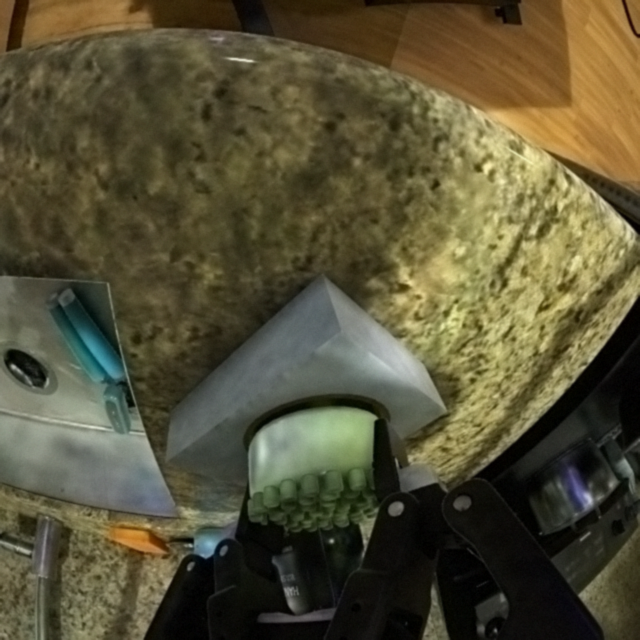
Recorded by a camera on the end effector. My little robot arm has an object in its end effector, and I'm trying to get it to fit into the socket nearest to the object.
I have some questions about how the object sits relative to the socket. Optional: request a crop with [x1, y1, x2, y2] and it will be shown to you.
[230, 340, 470, 580]
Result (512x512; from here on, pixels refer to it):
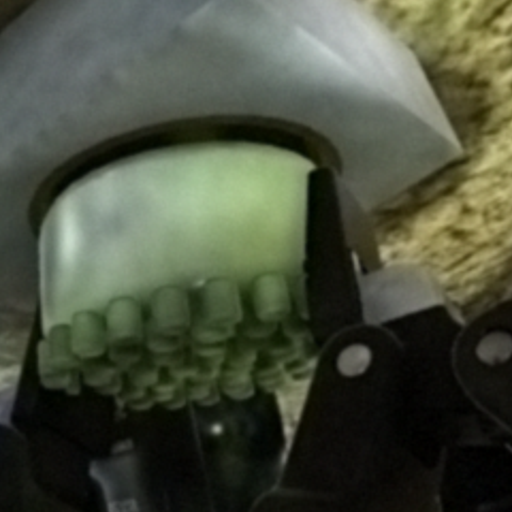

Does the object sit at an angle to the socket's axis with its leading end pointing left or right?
Right

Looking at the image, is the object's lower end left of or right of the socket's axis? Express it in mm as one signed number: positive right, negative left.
0

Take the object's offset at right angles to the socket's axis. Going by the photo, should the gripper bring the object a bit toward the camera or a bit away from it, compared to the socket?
A bit away from the camera, 3 mm.

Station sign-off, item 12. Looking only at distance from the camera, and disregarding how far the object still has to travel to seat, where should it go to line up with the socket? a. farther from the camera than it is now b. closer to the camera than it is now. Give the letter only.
a

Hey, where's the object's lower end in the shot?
[188, 215]

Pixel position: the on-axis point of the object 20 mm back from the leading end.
[202, 302]

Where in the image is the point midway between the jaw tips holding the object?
[200, 243]

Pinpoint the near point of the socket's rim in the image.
[173, 129]

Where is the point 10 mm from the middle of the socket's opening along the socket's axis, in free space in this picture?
[197, 251]

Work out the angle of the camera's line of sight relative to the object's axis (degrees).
62.3

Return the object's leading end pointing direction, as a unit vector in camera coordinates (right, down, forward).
[-0.15, -0.64, 0.76]

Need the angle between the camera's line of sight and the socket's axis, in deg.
62.2

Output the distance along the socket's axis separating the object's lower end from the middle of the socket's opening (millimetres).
2

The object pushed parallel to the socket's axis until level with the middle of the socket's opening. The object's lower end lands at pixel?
[185, 204]
